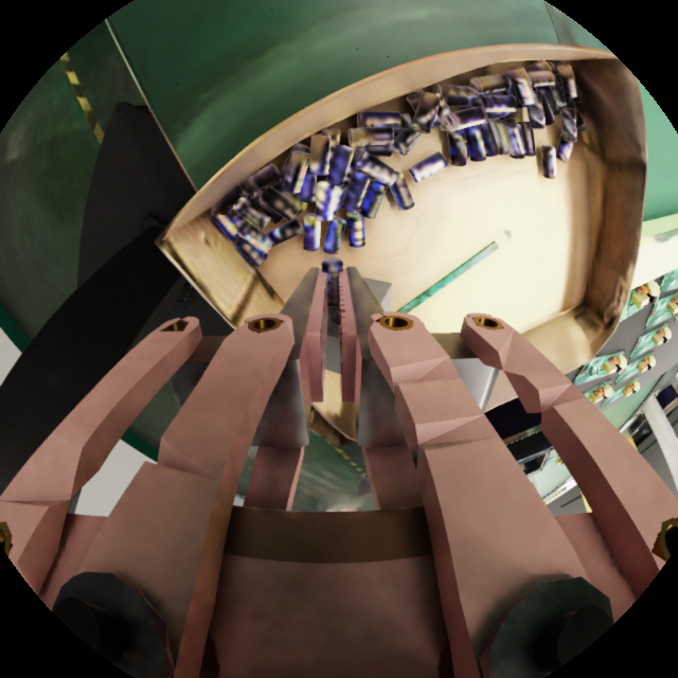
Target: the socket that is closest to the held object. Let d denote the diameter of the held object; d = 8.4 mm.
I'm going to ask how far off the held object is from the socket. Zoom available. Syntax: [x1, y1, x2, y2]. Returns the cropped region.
[280, 250, 400, 370]
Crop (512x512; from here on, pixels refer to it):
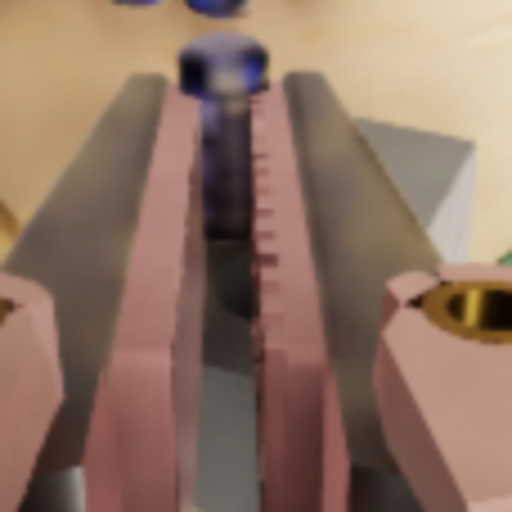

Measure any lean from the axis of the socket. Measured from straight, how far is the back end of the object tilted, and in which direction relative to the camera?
9°, away from the camera
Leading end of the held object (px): [228, 226]
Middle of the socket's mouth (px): [272, 283]
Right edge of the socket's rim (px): [333, 280]
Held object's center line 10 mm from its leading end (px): [225, 129]
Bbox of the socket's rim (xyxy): [213, 248, 333, 322]
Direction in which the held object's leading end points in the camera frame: [0.02, 0.83, 0.56]
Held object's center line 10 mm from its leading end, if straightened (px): [222, 137]
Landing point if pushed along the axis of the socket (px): [232, 285]
